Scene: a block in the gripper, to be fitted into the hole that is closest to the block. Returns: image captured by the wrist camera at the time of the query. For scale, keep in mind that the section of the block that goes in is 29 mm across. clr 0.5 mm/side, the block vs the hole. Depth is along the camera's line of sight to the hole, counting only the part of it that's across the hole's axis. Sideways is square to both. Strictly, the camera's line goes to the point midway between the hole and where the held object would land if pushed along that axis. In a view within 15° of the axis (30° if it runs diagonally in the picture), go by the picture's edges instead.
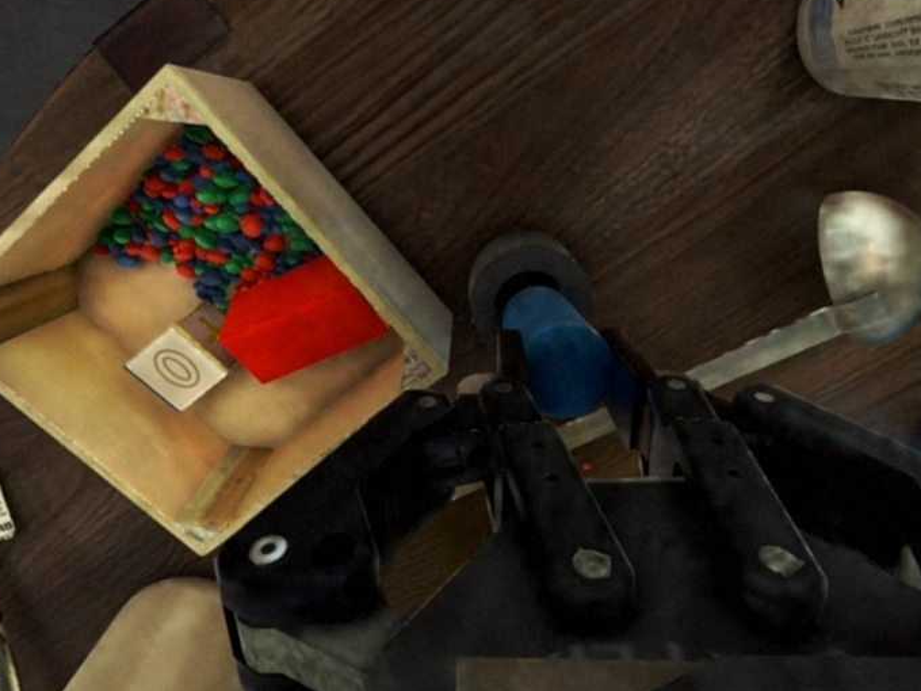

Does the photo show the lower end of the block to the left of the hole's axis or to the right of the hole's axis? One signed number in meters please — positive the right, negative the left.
+0.0004
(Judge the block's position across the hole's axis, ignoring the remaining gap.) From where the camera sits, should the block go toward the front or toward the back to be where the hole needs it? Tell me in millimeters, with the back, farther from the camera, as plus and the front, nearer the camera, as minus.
-6.1 mm
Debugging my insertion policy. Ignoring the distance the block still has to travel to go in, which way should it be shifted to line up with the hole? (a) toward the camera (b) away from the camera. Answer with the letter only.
a
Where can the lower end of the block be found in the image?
(537, 320)
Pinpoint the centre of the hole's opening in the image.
(531, 306)
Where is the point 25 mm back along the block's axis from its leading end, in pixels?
(547, 338)
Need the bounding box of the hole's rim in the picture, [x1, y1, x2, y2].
[494, 270, 567, 340]
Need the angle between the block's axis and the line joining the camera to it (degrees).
17.1°
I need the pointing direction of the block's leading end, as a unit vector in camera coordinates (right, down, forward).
[-0.03, -0.23, 0.97]
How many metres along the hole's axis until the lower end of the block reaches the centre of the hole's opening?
0.0016 m
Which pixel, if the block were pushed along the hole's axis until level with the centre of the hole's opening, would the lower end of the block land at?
(536, 319)
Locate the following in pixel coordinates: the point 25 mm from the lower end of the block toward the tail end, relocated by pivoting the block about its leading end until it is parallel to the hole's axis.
(545, 344)
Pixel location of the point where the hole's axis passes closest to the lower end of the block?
(531, 307)
